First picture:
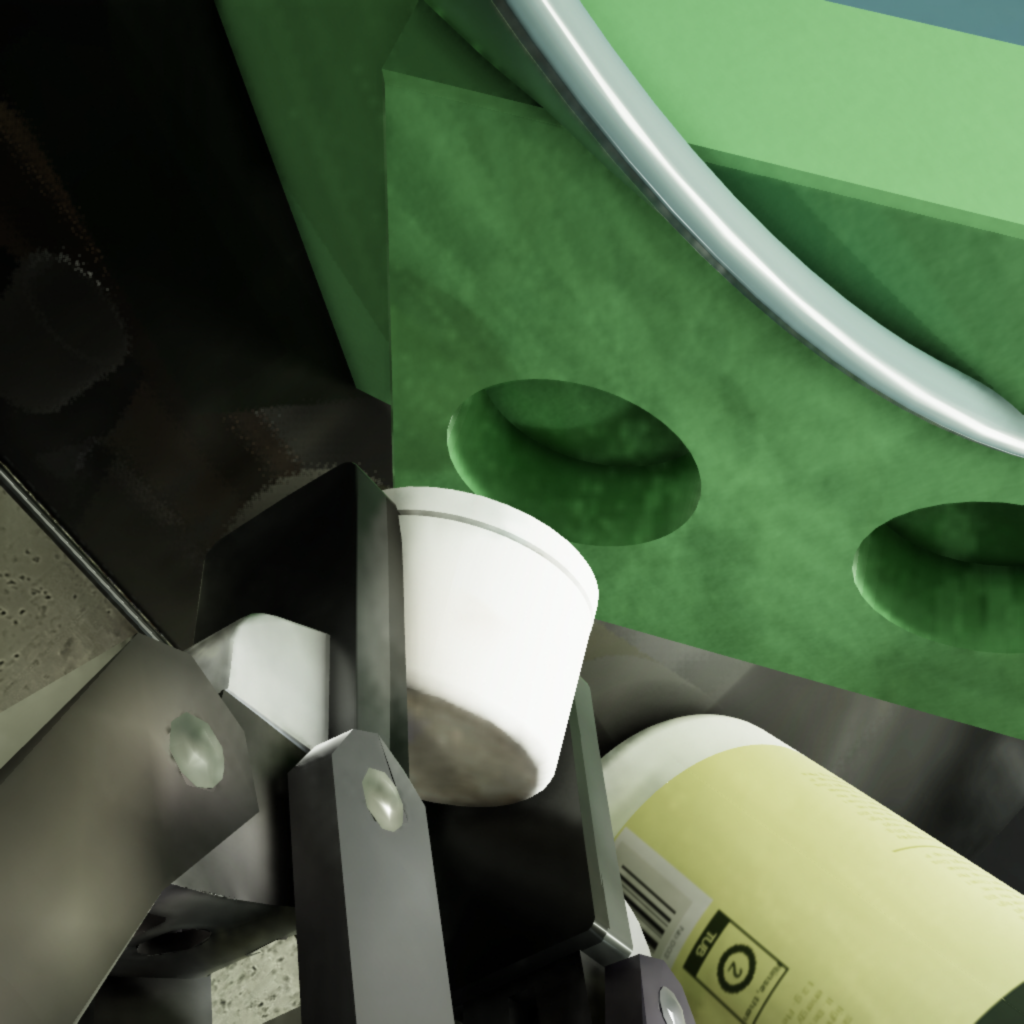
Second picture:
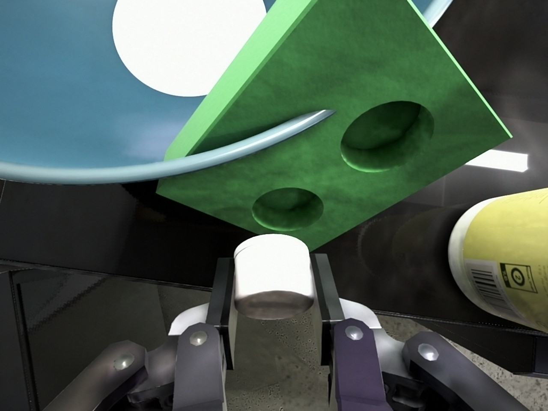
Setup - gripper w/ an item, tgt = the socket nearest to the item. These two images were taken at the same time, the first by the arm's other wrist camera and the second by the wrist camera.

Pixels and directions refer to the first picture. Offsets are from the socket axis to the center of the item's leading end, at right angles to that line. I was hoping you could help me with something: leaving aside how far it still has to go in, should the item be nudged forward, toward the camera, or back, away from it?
back

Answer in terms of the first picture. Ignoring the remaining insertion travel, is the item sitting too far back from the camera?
No.

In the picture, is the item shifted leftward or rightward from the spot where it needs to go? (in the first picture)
It's shifted leftward.

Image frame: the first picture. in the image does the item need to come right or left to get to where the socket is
right

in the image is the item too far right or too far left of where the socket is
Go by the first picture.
too far left
